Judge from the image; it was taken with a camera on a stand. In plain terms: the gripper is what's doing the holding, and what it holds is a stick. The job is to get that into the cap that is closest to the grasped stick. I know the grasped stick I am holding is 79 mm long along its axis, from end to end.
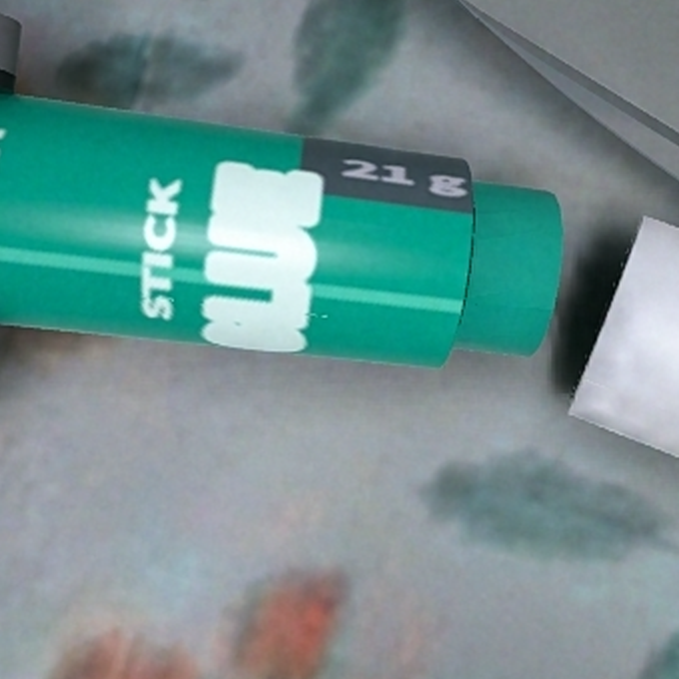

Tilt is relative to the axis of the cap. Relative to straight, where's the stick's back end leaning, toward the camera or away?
It's leaning toward the camera.

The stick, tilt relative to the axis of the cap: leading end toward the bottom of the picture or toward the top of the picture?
Up

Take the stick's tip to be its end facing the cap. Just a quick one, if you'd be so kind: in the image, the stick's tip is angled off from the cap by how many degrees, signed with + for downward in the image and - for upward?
-13.0°

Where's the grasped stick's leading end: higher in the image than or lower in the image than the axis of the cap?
Higher
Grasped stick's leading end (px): x=536, y=274
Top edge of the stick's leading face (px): x=549, y=190
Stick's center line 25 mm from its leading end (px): x=321, y=248
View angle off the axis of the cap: 88.7°
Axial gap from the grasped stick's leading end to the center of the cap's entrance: 9 mm
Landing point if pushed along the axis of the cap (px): x=609, y=301
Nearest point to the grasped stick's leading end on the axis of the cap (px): x=531, y=288
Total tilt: 23.3°
